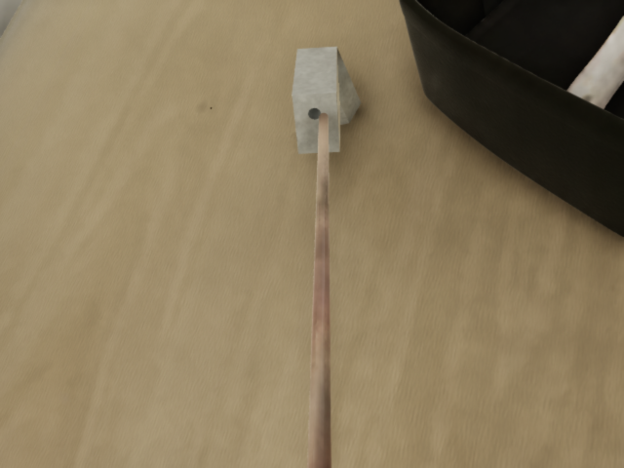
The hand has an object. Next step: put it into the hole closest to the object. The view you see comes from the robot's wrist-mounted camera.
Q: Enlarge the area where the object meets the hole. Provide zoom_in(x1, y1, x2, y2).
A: zoom_in(270, 90, 370, 190)
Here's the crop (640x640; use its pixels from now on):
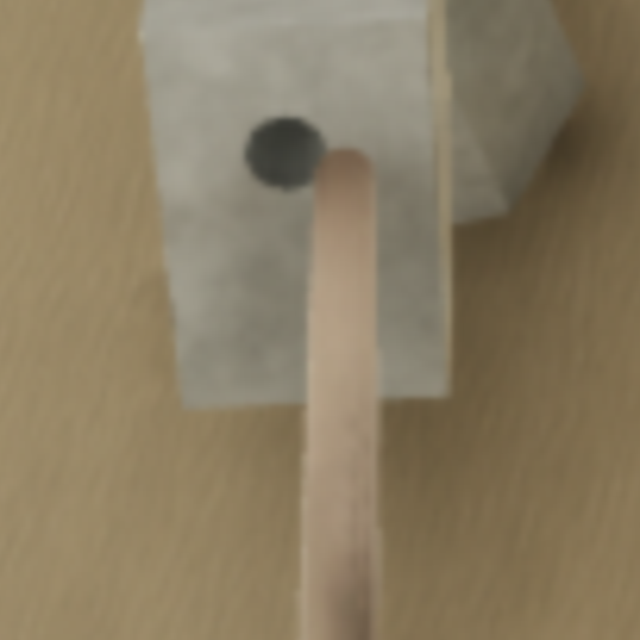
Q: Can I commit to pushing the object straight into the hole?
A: No. Swing the object's rear end 8° towards the camera, pivoting on its leading end. Move the object 3.9 mm left. Then slide it straight in.
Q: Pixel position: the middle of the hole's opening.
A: (286, 153)
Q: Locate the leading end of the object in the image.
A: (345, 165)
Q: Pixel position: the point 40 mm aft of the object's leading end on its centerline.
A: (340, 583)
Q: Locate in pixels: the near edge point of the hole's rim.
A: (287, 116)
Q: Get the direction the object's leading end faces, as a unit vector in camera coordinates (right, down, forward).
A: [0.02, -0.74, 0.67]
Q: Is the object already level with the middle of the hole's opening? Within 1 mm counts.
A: yes
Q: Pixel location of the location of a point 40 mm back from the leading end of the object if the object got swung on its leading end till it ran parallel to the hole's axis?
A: (332, 510)
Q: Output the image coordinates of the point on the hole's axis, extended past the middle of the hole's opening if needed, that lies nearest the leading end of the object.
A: (286, 157)
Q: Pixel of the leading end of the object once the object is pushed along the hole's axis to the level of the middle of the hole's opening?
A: (345, 161)
